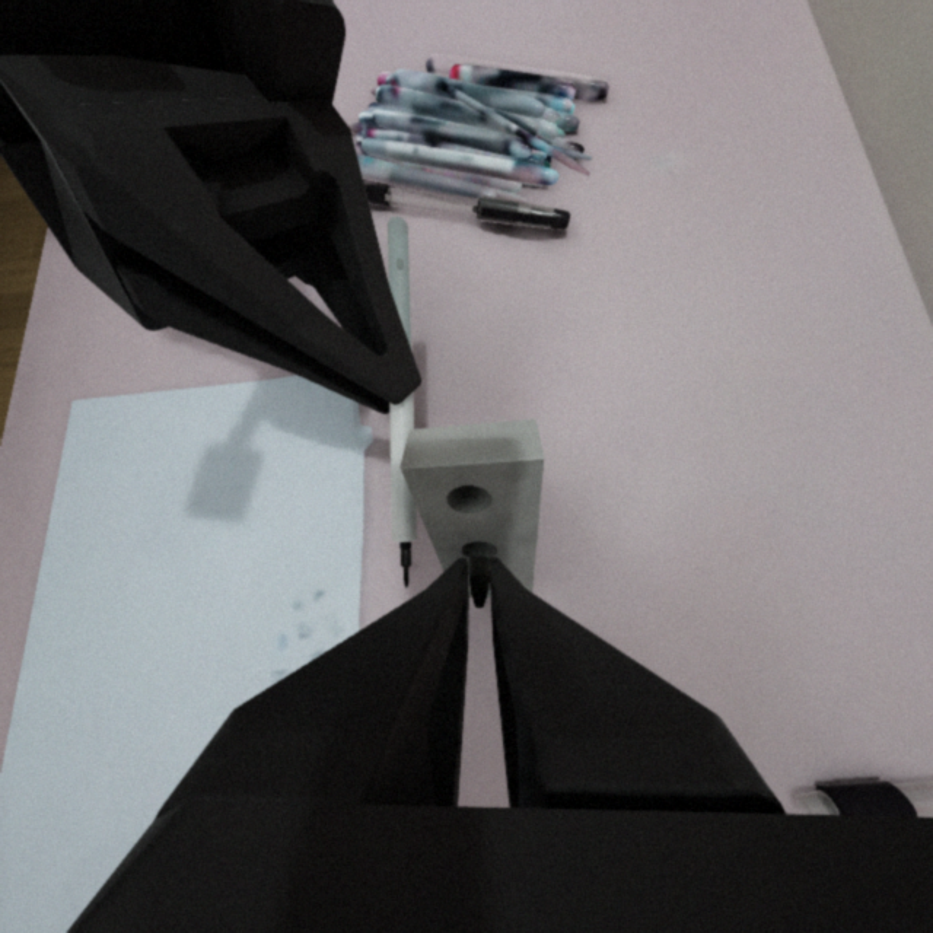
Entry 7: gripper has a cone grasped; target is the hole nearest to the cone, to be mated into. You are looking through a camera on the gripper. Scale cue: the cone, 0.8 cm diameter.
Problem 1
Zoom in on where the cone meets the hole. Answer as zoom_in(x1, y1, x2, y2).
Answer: zoom_in(390, 490, 540, 640)
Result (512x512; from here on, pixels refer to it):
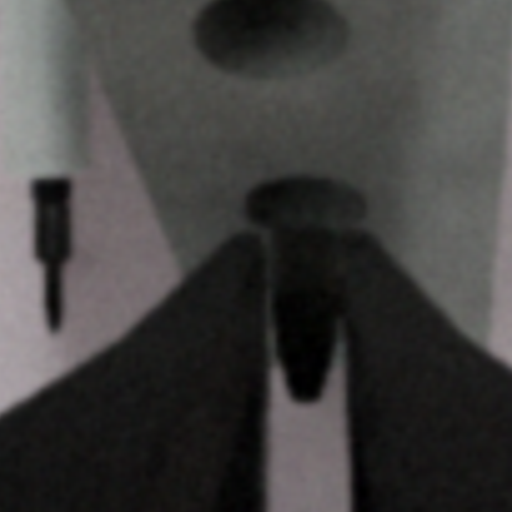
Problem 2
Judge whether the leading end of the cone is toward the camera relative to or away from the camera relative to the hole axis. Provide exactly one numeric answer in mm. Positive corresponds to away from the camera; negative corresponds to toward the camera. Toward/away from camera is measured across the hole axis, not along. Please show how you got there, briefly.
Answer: Leading end at (305, 239), hole at (305, 208)
Gap along the axis ≈ 0.9 mm
Pushed straight in, it lands at (305, 231)
Its miss has a component of 23.4 px away from the camera
Scale that way ≈ 4.5 px/mm
Offset = 23.4 / 4.5 = 5.2 mm
Answer: 5.2
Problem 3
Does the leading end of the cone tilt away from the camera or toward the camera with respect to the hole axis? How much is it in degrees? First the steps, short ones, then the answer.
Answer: If it were straight, the cone would be seen about 64° from end-on
It's seen about 69° from end-on
Its rear end leans 69 - 64 = 5° away from the camera, so its leading end points toward the camera
Answer: 5 degrees toward
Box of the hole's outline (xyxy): [243, 176, 368, 236]
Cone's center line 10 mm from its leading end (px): (305, 335)
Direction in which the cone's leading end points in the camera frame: [0.02, -0.78, 0.63]
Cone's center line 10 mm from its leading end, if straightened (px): (305, 332)
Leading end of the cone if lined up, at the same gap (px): (305, 215)
